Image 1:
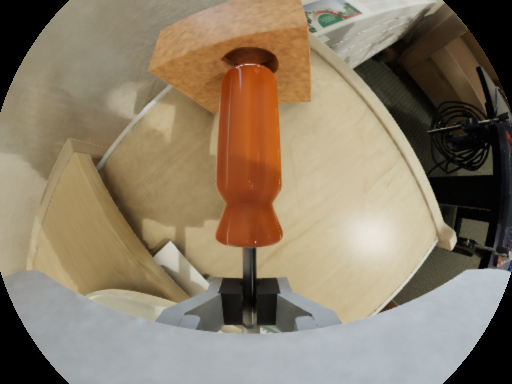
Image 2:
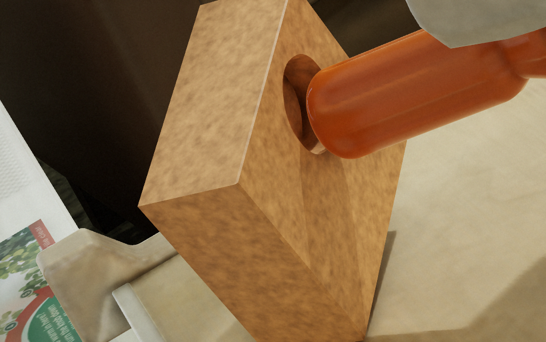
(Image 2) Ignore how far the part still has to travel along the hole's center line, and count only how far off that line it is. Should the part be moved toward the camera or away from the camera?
toward the camera
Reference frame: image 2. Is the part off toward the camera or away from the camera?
away from the camera
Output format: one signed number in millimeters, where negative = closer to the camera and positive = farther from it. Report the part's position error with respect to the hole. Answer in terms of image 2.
2.7
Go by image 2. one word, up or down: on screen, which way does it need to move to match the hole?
up
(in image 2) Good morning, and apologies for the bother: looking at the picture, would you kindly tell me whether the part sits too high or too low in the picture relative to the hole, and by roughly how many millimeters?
Too low, by 5.7 mm
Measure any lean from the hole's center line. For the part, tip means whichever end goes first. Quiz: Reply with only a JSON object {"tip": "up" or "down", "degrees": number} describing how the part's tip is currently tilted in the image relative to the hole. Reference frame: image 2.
{"tip": "down", "degrees": 7}
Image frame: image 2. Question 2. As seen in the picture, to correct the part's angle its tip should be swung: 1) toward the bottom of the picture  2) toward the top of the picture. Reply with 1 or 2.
2
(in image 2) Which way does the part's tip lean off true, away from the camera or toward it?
Away
